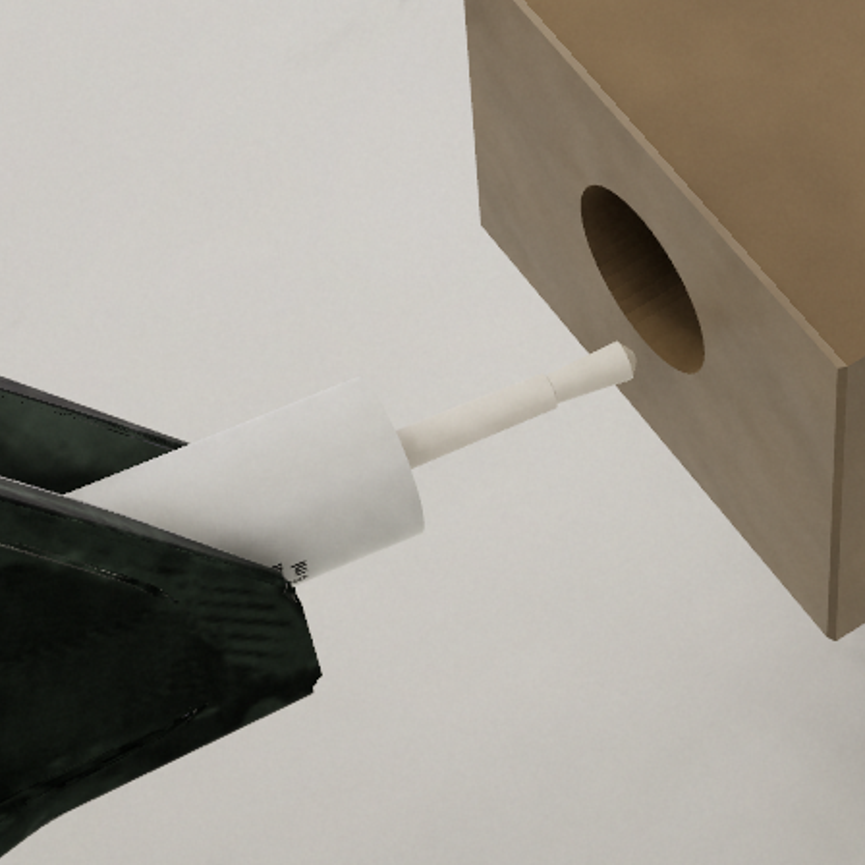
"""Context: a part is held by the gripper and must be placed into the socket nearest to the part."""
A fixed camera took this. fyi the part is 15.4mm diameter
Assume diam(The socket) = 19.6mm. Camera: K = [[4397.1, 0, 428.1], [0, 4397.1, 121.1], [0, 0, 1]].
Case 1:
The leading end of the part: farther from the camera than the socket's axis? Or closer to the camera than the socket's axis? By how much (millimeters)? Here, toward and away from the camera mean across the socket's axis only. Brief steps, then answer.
Leading end at x=633, y=356, socket at x=641, y=279
Gap along the axis ≈ 2.2 mm
Pushed straight in, it lands at x=653, y=344
Its miss has a component of 23.0 px farther from the camera
Scale that way ≈ 3.43 px/mm
Offset = 23.0 / 3.43 = 6.7 mm
So: Farther, 6.7 mm

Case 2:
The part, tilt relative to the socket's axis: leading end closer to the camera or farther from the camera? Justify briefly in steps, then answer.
If it were straight, the part would be seen about 72° from end-on
It's seen about 76° from end-on
Its back end leans 76 - 72 = 4° farther from the camera, so its leading end points closer to the camera
So: Closer

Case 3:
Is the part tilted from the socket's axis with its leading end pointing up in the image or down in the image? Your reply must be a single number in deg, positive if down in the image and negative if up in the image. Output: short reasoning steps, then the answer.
Leading end at x=633, y=356
30 mm back along its center line: x=337, y=476
If it were straight, that would be at x=362, y=516
The difference has a component of 46.9 px up in the image
At about 11.05 px/mm, that's 46.9 / 11.05 = 4.2 mm
Its back end leans asin(4.2 / 30) = 8° that way, so its leading end points down in the image
So: 8
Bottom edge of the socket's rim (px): x=696, y=372
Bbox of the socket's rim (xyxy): [580, 185, 704, 373]
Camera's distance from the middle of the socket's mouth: 40.2 cm
